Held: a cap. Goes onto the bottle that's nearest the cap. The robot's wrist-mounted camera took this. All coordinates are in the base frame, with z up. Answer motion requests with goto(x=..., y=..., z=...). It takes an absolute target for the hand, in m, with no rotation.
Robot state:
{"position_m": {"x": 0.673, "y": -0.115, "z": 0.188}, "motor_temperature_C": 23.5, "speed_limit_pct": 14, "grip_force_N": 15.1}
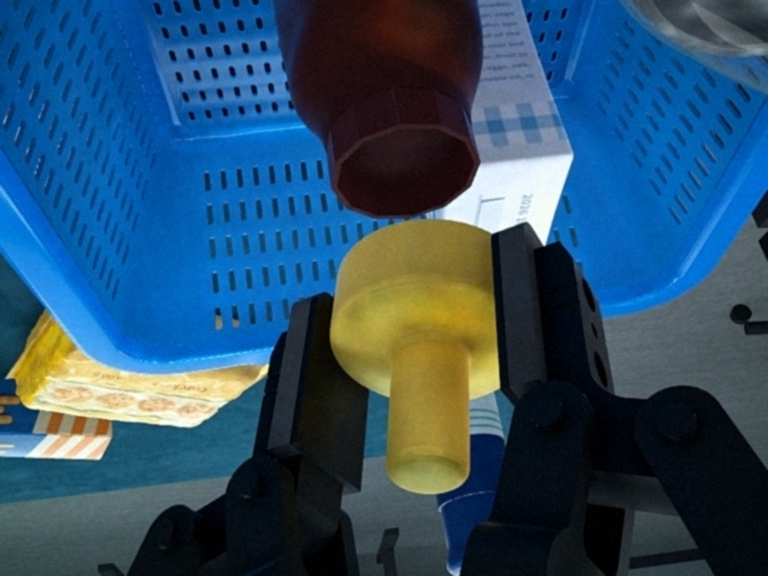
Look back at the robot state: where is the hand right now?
{"x": 0.673, "y": -0.115, "z": 0.188}
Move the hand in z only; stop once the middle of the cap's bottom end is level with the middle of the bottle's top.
goto(x=0.673, y=-0.115, z=0.158)
